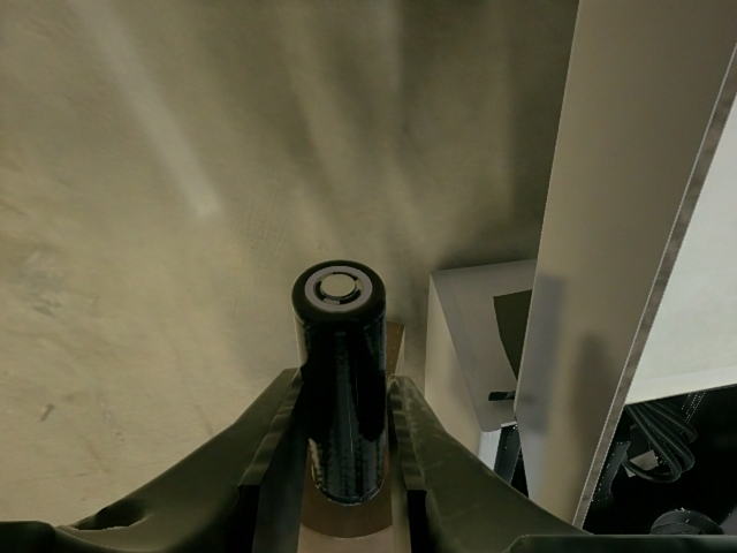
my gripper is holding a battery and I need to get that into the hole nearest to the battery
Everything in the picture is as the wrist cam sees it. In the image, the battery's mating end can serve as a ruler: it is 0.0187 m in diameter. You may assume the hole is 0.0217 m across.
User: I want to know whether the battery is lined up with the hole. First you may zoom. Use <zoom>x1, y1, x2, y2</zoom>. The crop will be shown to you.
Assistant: <zoom>230, 183, 600, 553</zoom>
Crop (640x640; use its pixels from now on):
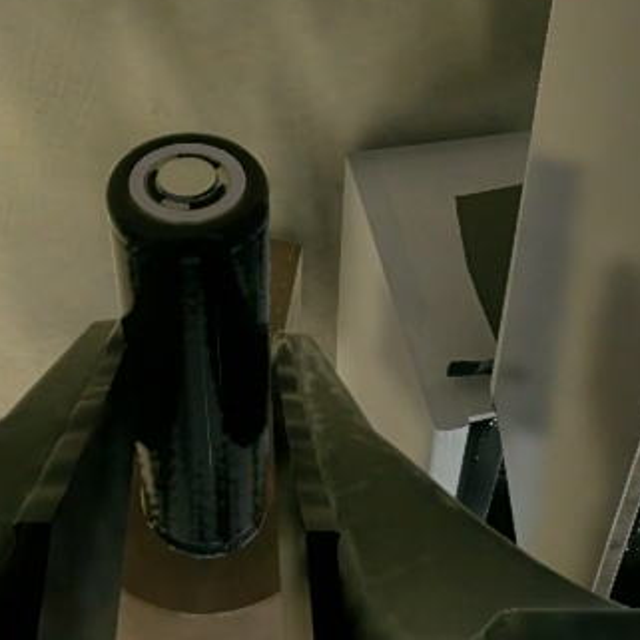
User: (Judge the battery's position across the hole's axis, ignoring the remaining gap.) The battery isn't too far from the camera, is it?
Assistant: No, it isn't.
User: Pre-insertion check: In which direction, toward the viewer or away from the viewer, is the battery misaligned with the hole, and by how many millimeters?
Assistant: Toward the viewer, 9.0 mm
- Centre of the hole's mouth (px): [206, 488]
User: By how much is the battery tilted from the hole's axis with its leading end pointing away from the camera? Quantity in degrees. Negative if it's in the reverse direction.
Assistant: -1
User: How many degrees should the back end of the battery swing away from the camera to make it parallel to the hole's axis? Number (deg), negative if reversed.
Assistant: -1
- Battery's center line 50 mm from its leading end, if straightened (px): [188, 282]
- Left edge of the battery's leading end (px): [144, 509]
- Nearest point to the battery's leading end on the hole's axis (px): [204, 452]
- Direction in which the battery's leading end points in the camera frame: [0.01, 0.76, 0.65]
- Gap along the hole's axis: 10.5 mm
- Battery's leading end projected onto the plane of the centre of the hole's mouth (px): [209, 539]
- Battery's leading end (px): [206, 504]
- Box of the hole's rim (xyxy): [141, 431, 272, 550]
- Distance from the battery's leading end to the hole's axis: 9.0 mm
